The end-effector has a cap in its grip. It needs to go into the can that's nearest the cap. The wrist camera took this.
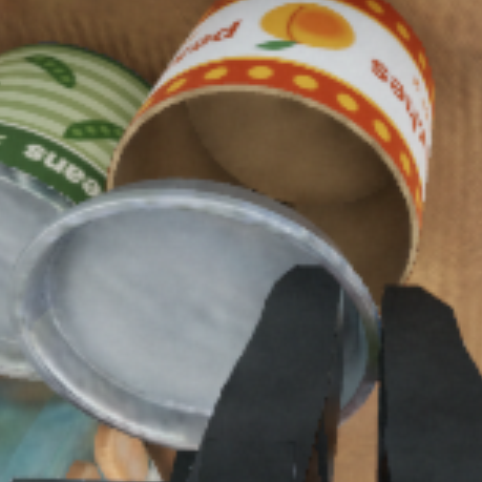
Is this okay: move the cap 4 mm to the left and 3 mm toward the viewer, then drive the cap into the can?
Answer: Not yet. That move goes the wrong way. Tilt the cap's tail end 5.0° to the left, pivoting on its leading end. Move the cap 4 mm to the right and 3 mm toward the viewer. Then push it straight in.

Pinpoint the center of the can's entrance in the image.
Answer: [260, 227]

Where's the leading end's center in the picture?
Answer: [205, 309]

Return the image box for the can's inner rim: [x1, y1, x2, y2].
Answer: [113, 91, 411, 334]

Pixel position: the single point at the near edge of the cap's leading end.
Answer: [249, 188]

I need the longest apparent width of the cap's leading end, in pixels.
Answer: 329 px

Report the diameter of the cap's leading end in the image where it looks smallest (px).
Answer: 226 px

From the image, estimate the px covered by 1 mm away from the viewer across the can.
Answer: 3.7

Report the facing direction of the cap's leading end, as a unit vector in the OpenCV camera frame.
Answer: [0.09, -0.68, 0.73]

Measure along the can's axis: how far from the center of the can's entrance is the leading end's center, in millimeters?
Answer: 24 mm

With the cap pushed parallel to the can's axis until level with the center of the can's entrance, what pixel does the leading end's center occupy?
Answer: [237, 229]

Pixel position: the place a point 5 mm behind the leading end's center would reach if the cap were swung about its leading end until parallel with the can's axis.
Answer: [197, 329]
